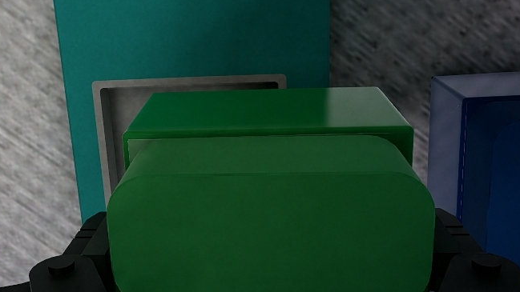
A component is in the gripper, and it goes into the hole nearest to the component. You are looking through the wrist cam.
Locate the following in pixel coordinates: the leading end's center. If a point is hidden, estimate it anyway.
(266, 195)
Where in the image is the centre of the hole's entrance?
(193, 169)
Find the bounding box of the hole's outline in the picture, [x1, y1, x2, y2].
[99, 81, 282, 247]
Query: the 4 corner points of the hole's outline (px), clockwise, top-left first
(99, 87), (278, 81), (282, 245), (117, 247)
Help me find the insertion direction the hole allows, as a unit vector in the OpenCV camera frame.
[0.06, -0.28, 0.96]
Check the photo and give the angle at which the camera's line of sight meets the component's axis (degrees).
23.8 degrees
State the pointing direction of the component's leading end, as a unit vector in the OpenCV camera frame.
[0.07, -0.28, 0.96]
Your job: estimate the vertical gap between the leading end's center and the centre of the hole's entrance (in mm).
43.7 mm
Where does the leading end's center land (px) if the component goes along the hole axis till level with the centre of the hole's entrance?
(264, 146)
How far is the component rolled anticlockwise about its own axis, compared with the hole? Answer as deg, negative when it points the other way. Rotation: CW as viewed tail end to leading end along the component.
-0.5
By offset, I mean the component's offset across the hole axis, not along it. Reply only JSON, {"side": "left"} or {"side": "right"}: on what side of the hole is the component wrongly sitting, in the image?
{"side": "right"}
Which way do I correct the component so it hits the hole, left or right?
left
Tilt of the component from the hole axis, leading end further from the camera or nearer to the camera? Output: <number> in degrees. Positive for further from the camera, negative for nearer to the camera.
-0.2
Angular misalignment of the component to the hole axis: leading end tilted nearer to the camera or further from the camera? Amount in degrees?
nearer, 0.2 degrees
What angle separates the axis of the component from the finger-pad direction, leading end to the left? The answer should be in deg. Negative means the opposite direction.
-0.3
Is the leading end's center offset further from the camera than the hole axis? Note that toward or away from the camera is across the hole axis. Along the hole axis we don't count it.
no
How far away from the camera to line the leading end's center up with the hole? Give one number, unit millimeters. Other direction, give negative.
12.5
